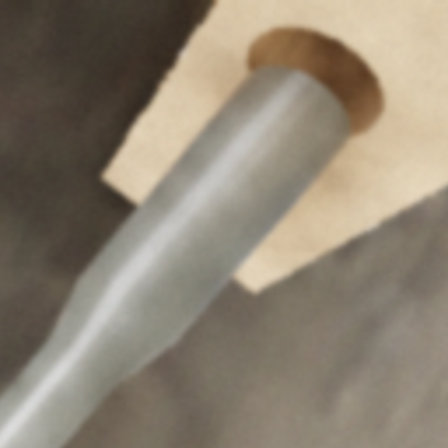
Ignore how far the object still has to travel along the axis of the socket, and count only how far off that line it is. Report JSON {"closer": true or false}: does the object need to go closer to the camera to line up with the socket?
{"closer": true}

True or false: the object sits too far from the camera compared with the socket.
True

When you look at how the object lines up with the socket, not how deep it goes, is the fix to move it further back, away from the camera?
No
